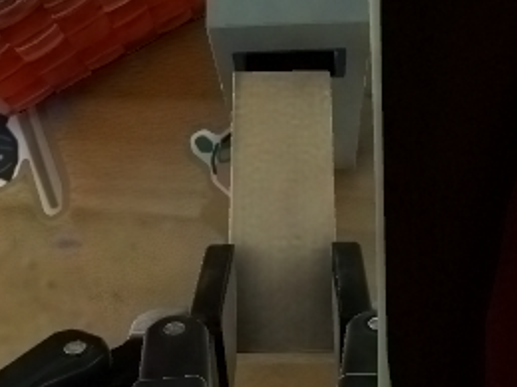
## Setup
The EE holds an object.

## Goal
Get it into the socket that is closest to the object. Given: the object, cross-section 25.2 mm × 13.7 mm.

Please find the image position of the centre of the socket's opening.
(290, 65)
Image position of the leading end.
(282, 83)
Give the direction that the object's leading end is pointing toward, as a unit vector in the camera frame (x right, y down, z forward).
[-0.01, -0.95, 0.30]
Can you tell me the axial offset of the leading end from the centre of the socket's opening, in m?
0.009 m
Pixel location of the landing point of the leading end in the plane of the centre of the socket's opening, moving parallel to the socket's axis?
(281, 54)
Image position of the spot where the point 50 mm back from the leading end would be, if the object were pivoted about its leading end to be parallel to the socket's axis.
(286, 264)
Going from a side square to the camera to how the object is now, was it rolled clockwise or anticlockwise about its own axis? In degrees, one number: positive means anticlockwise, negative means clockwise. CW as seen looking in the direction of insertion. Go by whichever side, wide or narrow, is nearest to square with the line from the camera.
1
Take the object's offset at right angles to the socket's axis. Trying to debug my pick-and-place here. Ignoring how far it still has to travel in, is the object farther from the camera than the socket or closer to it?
Closer
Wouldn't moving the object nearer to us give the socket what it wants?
No
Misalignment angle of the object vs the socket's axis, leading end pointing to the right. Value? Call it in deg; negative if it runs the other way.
1
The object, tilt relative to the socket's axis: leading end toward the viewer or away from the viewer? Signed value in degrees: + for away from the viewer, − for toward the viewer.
4
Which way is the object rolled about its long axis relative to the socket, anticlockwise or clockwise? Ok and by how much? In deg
clockwise, 2 degrees
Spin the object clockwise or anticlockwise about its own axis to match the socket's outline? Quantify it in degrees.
anticlockwise, 2 degrees
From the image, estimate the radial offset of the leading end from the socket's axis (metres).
0.007 m
